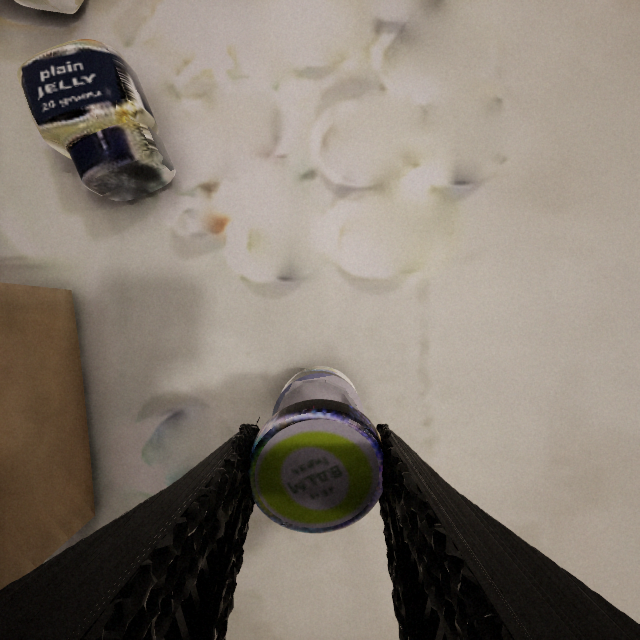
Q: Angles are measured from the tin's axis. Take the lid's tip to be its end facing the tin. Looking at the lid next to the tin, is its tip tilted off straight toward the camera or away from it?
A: Its tip is tilted off toward the camera.
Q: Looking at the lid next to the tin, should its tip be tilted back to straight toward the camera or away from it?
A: Its tip should be tilted back away from the camera.
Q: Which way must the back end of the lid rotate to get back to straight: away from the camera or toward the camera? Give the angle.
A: Toward the camera, 11°
